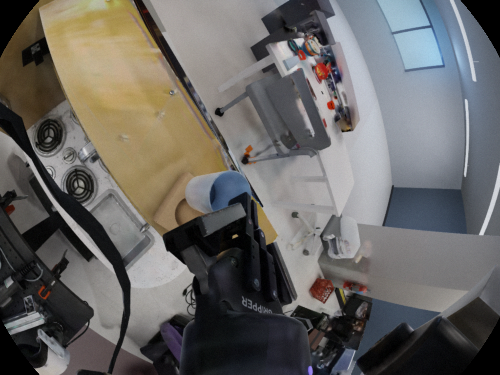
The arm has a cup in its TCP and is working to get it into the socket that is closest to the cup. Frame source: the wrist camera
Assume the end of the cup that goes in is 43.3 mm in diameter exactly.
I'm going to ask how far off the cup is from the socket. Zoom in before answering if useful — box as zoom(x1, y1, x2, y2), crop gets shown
zoom(130, 130, 270, 270)
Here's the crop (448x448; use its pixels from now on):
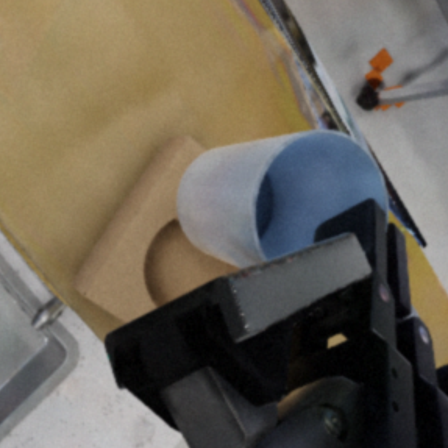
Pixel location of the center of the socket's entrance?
(195, 268)
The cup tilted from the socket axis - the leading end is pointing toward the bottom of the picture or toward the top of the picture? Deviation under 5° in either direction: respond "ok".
ok
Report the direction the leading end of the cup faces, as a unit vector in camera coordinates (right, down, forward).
[-0.65, -0.02, 0.76]
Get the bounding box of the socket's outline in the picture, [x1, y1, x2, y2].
[144, 213, 244, 322]
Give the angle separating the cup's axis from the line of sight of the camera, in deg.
26.3°
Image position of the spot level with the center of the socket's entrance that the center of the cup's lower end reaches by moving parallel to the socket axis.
(197, 198)
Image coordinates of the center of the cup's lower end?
(226, 202)
